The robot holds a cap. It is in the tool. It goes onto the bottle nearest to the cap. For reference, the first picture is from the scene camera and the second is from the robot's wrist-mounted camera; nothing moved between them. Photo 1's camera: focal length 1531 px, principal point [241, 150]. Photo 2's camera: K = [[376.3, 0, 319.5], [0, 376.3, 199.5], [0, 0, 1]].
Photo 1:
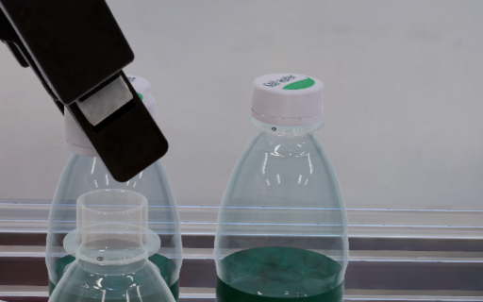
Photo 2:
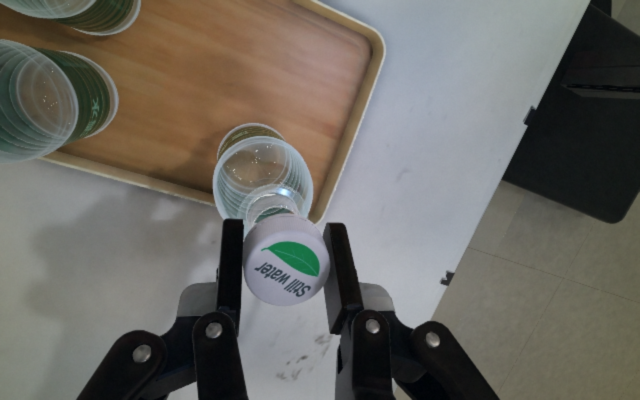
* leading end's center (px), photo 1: [112, 142]
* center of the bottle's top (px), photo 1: [112, 200]
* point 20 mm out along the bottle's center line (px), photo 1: [112, 147]
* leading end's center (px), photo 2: [283, 250]
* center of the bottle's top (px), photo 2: [277, 230]
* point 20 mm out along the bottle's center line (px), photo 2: [283, 248]
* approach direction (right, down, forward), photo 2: [-0.22, -0.29, 0.93]
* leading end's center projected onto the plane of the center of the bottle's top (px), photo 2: [277, 230]
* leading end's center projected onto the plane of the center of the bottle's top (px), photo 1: [112, 200]
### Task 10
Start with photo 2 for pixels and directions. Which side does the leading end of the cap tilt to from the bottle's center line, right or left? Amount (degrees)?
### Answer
right, 2 degrees
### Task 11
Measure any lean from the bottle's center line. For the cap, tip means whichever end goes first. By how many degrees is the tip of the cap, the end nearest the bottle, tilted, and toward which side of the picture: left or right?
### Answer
2° to the right
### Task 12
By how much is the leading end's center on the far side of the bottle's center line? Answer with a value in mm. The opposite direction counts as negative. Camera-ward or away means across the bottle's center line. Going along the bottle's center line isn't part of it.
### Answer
0.0
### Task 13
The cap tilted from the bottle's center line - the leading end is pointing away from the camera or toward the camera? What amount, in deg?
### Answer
toward, 3 degrees
